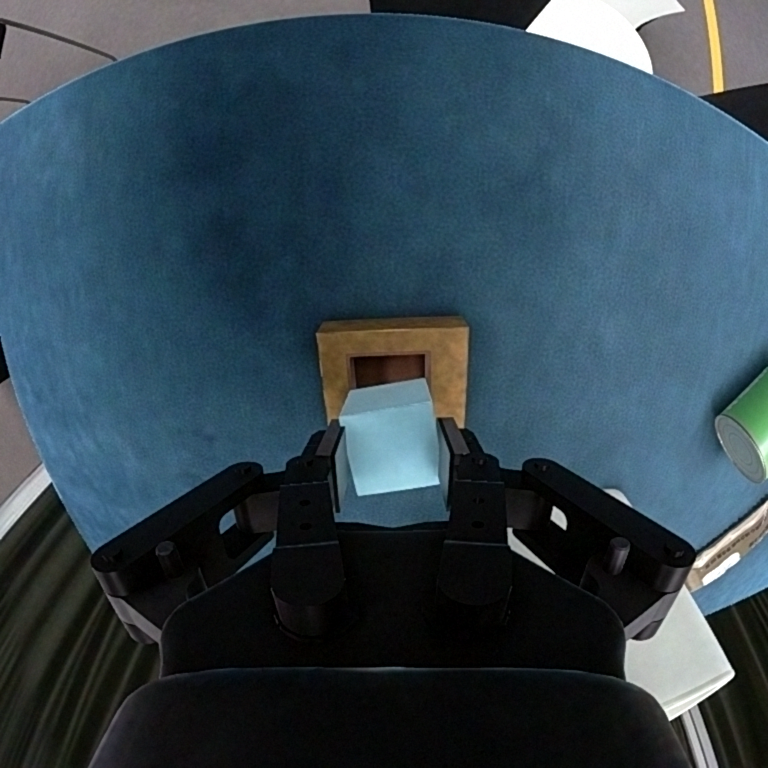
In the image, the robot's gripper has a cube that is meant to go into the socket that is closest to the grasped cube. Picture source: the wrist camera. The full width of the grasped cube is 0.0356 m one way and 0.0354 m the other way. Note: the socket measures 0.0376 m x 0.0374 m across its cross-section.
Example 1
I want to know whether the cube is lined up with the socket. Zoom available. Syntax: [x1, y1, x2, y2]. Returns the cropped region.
[250, 280, 470, 500]
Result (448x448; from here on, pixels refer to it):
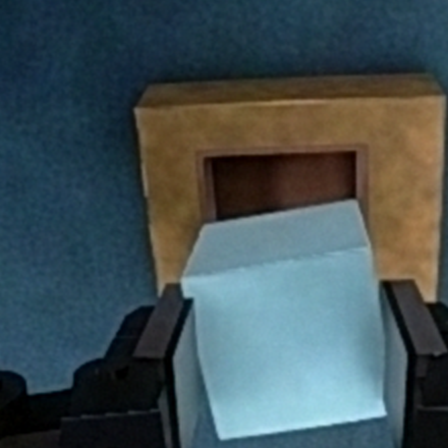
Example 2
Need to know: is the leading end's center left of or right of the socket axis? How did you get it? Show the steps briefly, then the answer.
Leading end at (292, 283), socket at (285, 224)
Gap along the axis ≈ 14.6 mm
Pushed straight in, it lands at (292, 253)
Its miss has a component of 7.2 px right
Scale that way ≈ 4.04 px/mm
Offset = 7.2 / 4.04 = 1.8 mm
Answer: right
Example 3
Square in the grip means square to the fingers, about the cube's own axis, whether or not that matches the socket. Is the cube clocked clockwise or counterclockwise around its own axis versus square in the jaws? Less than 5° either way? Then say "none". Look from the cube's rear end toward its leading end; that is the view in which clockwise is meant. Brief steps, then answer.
Across its leading end, its midline runs from (217, 295) to (368, 271)
Square in the fingers, that would run from (216, 284) to (368, 282)
So it's rolled about 9° counterclockwise
Answer: counterclockwise
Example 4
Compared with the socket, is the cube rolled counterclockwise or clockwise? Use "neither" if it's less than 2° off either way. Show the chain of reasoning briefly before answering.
Across its leading end, its midline runs from (217, 295) to (368, 271)
Matched to the socket, that would run from (216, 285) to (368, 280)
So it's rolled about 8° counterclockwise
Answer: counterclockwise
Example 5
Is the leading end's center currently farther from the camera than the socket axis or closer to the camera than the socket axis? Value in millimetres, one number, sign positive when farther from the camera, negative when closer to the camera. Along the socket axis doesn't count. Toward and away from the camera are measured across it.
+8.1
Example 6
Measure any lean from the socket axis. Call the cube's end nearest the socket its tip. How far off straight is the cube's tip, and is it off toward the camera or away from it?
11°, away from the camera
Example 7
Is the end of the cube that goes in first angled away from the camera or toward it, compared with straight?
away
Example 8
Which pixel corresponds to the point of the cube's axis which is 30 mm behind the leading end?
(291, 336)
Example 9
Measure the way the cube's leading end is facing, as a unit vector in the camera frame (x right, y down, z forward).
[0.03, -0.26, 0.97]
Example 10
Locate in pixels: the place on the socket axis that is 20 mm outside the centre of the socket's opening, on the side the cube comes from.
(284, 264)
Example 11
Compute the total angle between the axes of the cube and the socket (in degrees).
11°
